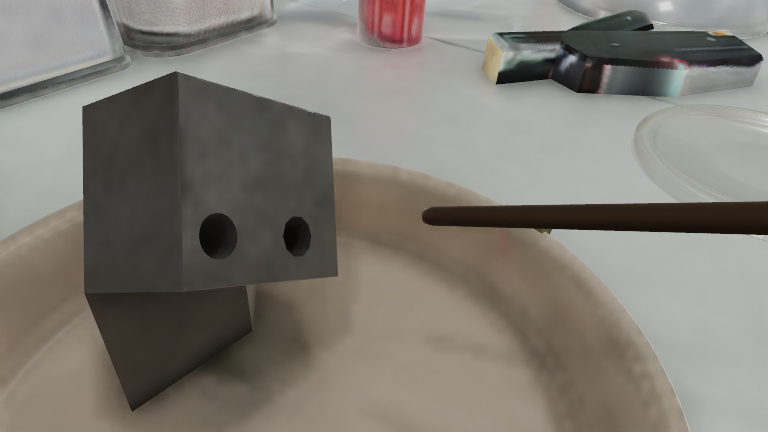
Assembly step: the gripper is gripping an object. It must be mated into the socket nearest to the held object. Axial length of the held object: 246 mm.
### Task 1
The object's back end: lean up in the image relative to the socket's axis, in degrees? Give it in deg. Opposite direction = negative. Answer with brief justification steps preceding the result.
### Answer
Leading end at [425, 216]
50 mm back along its center line: [700, 217]
If it were straight, that would be at [698, 189]
The difference has a component of 28.8 px down in the image
At about 6.17 px/mm, that's 28.8 / 6.17 = 4.7 mm
Its back end leans asin(4.7 / 50) = 5° that way, so its leading end points up in the image
Final answer: -5
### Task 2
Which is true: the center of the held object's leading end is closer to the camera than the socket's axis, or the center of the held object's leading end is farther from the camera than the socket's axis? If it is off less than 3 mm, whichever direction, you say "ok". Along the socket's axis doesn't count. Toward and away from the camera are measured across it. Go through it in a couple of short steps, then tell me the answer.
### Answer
Leading end at [425, 216], socket at [297, 236]
Gap along the axis ≈ 32.5 mm
Pushed straight in, it lands at [308, 227]
Its miss has a component of 12.0 px farther from the camera
Scale that way ≈ 2.82 px/mm
Offset = 12.0 / 2.82 = 4.3 mm
Final answer: farther
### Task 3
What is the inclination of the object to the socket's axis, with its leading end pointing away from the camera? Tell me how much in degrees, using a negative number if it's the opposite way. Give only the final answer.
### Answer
-4
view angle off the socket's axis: 47 degrees
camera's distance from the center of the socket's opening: 12.9 cm
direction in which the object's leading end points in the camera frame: [-0.87, -0.01, 0.49]
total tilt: 7 degrees
